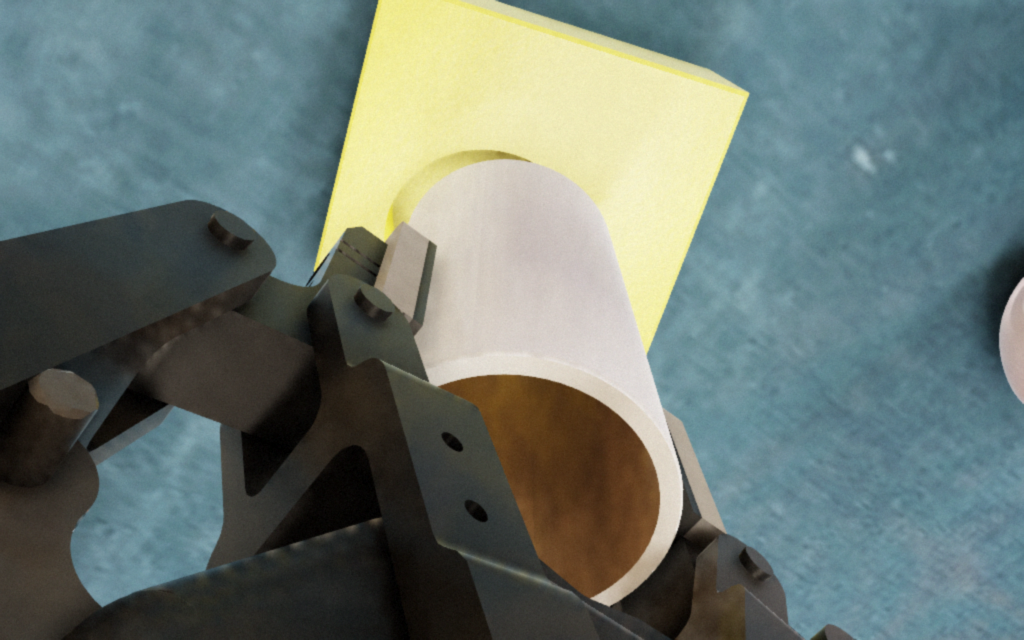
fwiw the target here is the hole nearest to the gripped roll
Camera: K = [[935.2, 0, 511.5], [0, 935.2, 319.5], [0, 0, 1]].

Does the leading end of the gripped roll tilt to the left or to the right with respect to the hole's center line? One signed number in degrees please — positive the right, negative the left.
2
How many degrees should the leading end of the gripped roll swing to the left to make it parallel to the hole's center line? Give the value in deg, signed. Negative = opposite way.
2
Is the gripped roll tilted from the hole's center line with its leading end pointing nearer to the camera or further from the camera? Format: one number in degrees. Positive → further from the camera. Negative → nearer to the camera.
-2
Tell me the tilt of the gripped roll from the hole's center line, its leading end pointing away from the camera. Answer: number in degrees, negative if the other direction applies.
-2
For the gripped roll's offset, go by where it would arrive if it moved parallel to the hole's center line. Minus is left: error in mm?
6 mm
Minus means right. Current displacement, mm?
-6 mm
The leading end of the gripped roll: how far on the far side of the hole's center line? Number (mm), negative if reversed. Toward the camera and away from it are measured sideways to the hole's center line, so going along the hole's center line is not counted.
-7
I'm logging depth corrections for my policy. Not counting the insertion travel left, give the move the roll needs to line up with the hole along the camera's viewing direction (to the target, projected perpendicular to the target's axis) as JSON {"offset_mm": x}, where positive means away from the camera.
{"offset_mm": 7}
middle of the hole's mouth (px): (485, 245)
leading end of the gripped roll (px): (508, 256)
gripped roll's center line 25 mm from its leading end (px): (508, 299)
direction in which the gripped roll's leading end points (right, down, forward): [0.00, -0.41, 0.91]
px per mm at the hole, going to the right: 3.8
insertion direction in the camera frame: [-0.03, -0.38, 0.92]
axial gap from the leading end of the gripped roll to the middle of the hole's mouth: 30 mm
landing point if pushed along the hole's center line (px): (505, 219)
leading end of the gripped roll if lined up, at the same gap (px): (485, 284)
